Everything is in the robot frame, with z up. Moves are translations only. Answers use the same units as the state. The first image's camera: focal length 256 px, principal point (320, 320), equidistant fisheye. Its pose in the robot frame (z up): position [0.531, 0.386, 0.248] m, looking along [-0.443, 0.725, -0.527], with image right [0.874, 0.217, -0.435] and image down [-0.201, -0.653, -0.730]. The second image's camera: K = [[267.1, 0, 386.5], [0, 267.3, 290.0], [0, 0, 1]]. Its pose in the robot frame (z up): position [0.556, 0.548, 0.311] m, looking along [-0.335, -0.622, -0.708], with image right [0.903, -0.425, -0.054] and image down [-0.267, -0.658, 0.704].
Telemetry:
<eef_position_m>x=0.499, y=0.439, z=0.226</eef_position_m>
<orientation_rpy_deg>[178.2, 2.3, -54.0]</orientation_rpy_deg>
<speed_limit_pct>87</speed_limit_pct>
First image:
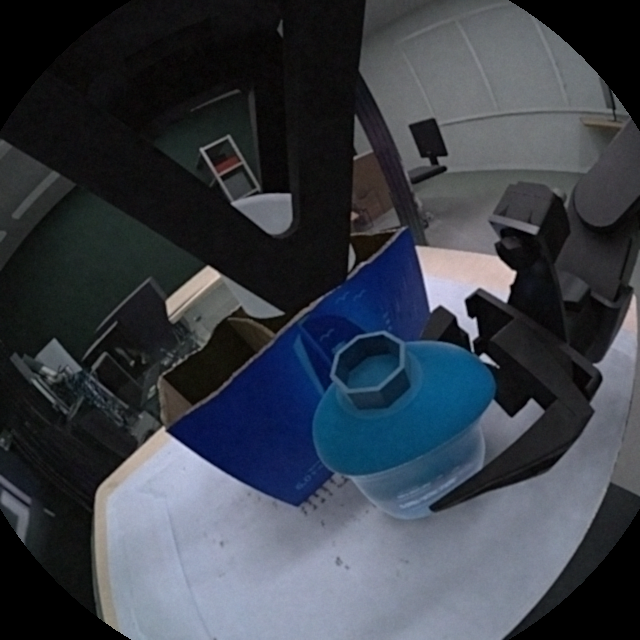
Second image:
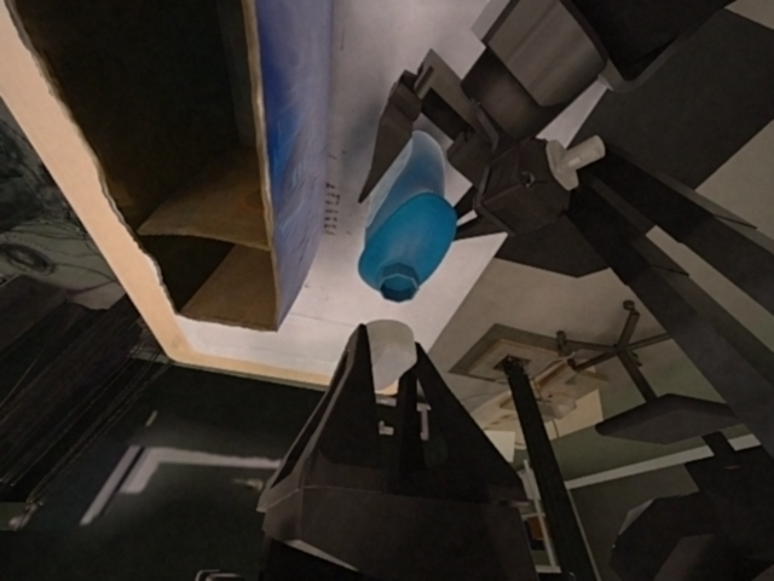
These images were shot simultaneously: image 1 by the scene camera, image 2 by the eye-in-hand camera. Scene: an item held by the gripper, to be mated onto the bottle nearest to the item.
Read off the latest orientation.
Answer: [178.2, 2.3, -54.0]
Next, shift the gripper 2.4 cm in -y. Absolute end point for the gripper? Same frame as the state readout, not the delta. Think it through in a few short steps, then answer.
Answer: Now at x=0.499, y=0.439, z=0.226
Move by x=0.000, y=-0.024, z=0.000
x: 0.499 + 0.000 = 0.499
y: 0.439 - 0.024 = 0.415
z: 0.226 + 0.000 = 0.226
=> x=0.499, y=0.415, z=0.226
